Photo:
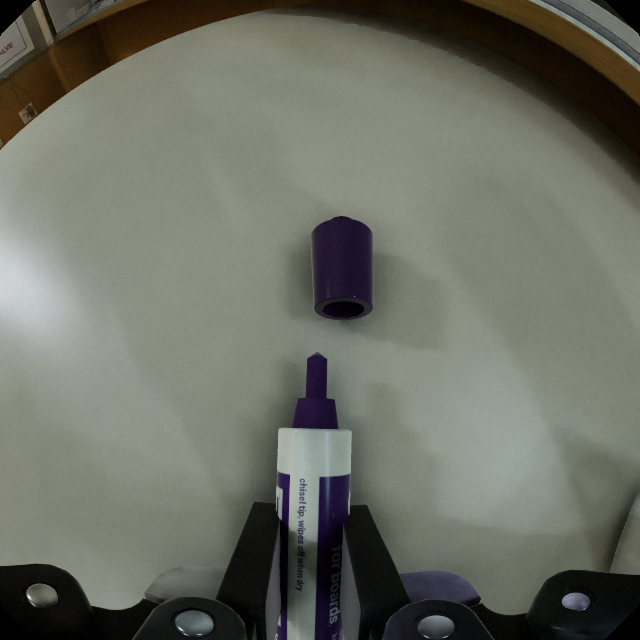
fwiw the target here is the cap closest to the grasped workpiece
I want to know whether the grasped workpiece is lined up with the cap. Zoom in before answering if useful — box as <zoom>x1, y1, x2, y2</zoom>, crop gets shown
<zoom>210, 220, 470, 480</zoom>
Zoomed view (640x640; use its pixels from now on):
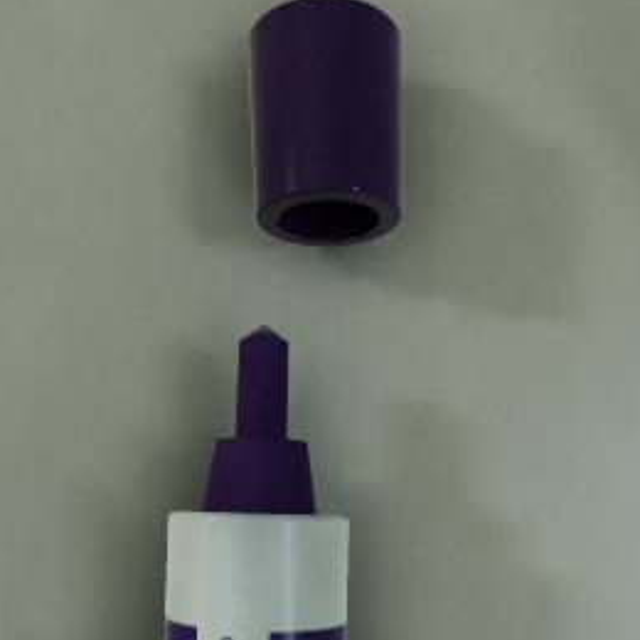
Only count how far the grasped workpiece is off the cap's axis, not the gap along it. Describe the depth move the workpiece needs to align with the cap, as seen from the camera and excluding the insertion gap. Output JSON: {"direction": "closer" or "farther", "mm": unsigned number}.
{"direction": "farther", "mm": 2.2}
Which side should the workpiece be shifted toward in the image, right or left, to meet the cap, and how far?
Right, 6.7 mm
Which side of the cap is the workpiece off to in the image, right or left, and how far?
Left, 6.7 mm
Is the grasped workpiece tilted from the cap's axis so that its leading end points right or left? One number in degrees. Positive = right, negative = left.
+1
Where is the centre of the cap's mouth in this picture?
(328, 221)
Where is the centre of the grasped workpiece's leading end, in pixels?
(264, 323)
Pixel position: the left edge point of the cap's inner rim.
(277, 221)
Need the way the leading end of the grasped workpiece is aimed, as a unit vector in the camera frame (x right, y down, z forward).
[0.03, -0.92, 0.38]
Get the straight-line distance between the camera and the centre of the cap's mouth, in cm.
7.9 cm
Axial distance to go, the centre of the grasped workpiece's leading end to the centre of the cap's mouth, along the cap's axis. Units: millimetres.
12.0 mm
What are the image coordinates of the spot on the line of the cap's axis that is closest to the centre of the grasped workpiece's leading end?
(330, 329)
